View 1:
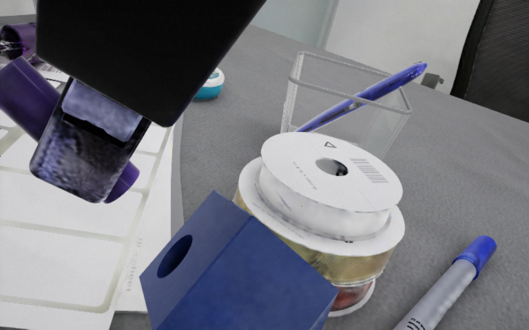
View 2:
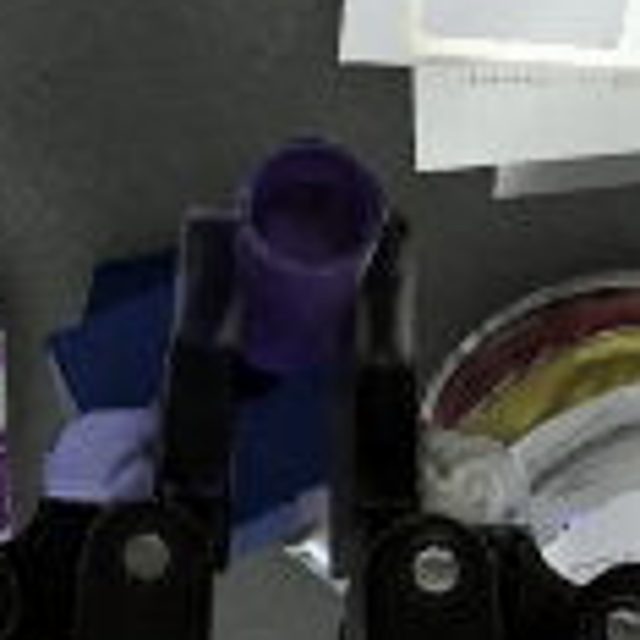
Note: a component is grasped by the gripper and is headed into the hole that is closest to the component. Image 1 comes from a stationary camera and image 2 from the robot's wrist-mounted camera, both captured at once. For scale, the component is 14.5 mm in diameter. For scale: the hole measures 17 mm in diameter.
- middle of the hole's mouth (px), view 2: [239, 350]
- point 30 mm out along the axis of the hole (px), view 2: [257, 273]
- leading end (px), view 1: [122, 186]
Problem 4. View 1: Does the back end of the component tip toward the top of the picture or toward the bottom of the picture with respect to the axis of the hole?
up
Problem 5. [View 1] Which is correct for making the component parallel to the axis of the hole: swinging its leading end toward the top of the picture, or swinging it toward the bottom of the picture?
up
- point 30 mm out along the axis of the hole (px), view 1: [100, 199]
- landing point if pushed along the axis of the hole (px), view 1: [188, 238]
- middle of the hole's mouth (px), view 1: [174, 255]
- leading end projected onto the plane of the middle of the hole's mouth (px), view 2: [263, 386]
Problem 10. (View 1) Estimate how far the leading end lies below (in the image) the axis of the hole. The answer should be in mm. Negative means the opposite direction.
-7.1
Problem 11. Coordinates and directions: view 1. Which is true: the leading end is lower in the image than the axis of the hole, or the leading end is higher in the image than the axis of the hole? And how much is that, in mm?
higher, 7.1 mm
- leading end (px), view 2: [283, 321]
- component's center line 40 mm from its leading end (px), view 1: [16, 87]
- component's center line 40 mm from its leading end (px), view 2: [308, 222]
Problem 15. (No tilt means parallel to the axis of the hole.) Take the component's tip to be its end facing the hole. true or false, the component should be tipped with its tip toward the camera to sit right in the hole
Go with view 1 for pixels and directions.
true
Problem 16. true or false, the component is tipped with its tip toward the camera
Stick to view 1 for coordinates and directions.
false
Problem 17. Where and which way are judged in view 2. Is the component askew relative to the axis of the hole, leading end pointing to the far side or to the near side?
far side
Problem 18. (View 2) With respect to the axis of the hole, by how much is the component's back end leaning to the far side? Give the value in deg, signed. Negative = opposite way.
-8
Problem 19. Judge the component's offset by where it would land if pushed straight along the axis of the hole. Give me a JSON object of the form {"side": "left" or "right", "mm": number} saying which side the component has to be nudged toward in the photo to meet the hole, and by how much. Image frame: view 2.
{"side": "left", "mm": 5.2}
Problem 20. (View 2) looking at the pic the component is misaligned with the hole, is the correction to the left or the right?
to the left
